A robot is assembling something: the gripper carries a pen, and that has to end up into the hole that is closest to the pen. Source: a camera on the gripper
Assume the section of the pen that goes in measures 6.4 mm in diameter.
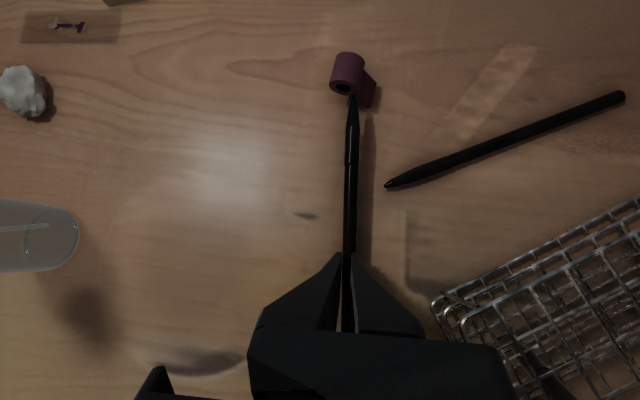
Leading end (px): (353, 94)
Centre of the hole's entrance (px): (343, 88)
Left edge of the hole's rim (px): (335, 86)
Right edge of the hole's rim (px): (351, 90)
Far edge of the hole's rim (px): (342, 92)
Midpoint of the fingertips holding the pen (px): (346, 262)
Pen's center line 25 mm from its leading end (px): (352, 137)
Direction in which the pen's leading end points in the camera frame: [0.03, -0.99, 0.11]
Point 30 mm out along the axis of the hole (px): (330, 137)
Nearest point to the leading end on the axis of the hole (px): (342, 91)
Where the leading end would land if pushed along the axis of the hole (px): (354, 91)

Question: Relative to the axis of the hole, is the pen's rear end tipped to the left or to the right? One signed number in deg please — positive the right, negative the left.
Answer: 12.2

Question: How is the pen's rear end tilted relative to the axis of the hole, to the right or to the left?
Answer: Right

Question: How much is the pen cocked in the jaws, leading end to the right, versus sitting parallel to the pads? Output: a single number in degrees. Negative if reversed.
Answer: -1.1

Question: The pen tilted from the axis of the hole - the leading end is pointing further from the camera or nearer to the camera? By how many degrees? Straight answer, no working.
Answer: 1.4° nearer
